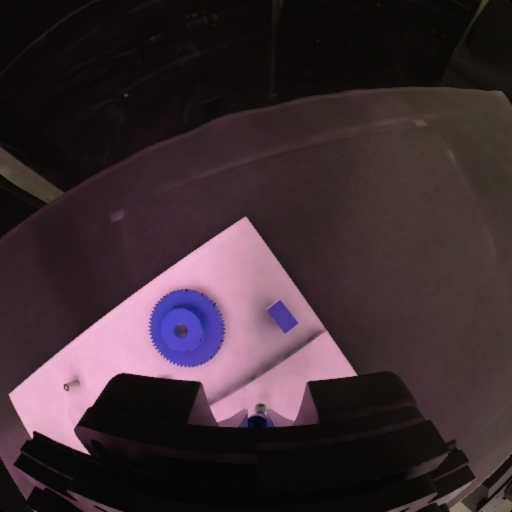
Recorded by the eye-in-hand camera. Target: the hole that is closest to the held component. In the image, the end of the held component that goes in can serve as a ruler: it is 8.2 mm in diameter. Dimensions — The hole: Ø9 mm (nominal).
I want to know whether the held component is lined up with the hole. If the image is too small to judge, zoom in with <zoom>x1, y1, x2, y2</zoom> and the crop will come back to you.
<zoom>220, 380, 320, 480</zoom>
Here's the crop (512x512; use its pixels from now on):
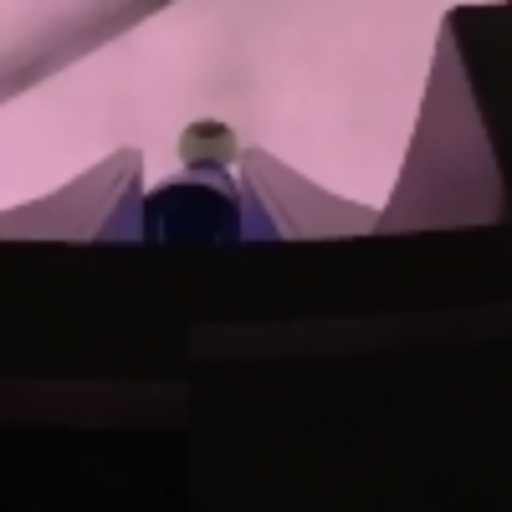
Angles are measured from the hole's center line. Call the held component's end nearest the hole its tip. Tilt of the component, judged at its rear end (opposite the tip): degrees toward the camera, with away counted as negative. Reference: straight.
15°
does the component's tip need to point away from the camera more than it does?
no
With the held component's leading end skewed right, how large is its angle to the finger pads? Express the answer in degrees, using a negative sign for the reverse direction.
5
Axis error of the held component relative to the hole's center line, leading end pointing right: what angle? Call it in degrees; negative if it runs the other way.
4
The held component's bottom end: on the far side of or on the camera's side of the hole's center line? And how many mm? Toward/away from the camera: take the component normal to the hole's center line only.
3 mm to the camera's side
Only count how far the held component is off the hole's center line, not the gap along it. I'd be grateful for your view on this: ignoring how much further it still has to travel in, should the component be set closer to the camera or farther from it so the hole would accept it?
farther
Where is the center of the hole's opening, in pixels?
(208, 147)
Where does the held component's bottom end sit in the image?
(204, 186)
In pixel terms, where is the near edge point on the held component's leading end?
(205, 158)
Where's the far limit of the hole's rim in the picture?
(208, 172)
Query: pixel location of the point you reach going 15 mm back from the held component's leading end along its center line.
(195, 210)
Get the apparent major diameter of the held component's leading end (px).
61
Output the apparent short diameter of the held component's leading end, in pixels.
55
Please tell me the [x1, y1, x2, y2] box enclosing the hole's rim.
[177, 121, 238, 172]
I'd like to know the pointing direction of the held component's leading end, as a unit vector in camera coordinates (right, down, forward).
[0.09, 0.42, 0.90]
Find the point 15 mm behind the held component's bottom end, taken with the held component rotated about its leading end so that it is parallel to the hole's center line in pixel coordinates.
(205, 237)
